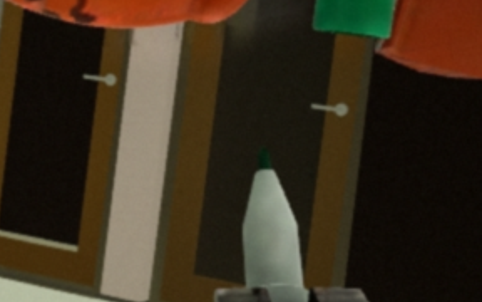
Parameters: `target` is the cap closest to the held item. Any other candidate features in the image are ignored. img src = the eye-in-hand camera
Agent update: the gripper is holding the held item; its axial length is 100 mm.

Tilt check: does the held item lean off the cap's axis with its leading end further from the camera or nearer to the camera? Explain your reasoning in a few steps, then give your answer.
If it were straight, the held item would be seen about 93° from end-on
It's seen about 65° from end-on
Its back end leans 93 - 65 = 28° nearer to the camera, so its leading end points further from the camera
Answer: further

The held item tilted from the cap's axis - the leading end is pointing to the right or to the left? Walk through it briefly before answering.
Leading end at (262, 143)
20 mm back along its center line: (272, 264)
If it were straight, that would be at (245, 268)
The difference has a component of 27.4 px to the right
At about 6.5 px/mm, that's 27.4 / 6.5 = 4.2 mm
Its back end leans asin(4.2 / 20) = 12° that way, so its leading end points to the left
Answer: left

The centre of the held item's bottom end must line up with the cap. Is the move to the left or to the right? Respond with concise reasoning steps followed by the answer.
Leading end at (262, 143), cap at (350, 33)
Gap along the axis ≈ 18.1 mm
Pushed straight in, it lands at (278, 29)
Its miss has a component of 72.0 px to the left
Scale that way ≈ 6.79 px/mm
Offset = 72.0 / 6.79 = 10.6 mm
Answer: right
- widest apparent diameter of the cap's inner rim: 67 px
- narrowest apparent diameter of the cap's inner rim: 3 px
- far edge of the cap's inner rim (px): (349, 35)
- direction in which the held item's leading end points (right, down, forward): [-0.02, -0.89, 0.45]
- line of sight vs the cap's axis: 88°
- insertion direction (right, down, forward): [0.13, -0.99, -0.05]
